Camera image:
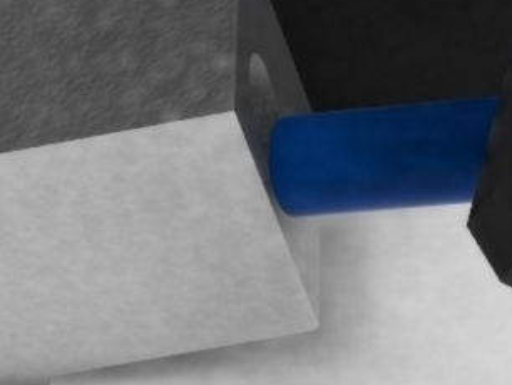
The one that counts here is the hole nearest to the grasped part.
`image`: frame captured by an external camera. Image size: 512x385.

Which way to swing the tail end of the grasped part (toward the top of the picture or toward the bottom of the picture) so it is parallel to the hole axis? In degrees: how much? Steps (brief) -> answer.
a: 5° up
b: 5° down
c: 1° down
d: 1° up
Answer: Leading end at (284, 167)
20 mm back along its center line: (417, 155)
If it were straight, that would be at (423, 142)
The difference has a component of 12.3 px toward the bottom of the picture
At about 7.21 px/mm, that's 12.3 / 7.21 = 1.7 mm
Its tail end leans asin(1.7 / 20) = 5° that way, so its leading end points toward the top of the picture
=> a
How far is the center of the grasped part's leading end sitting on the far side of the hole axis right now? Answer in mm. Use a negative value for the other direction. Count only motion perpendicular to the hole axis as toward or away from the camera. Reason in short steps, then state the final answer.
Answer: Leading end at (284, 167), hole at (266, 114)
Gap along the axis ≈ 1.6 mm
Pushed straight in, it lands at (273, 169)
Its miss has a component of 2.6 px to the near side
Scale that way ≈ 1.45 px/mm
Offset = 2.6 / 1.45 = 1.8 mm
=> -1.8
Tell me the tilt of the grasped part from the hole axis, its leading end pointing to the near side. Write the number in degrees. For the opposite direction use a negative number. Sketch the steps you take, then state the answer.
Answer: If it were straight, the grasped part would be seen about 78° from end-on
It's seen about 68° from end-on
Its tail end leans 78 - 68 = 10° to the near side, so its leading end points to the far side
=> -10
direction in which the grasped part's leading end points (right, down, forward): [-0.92, 0.08, 0.38]
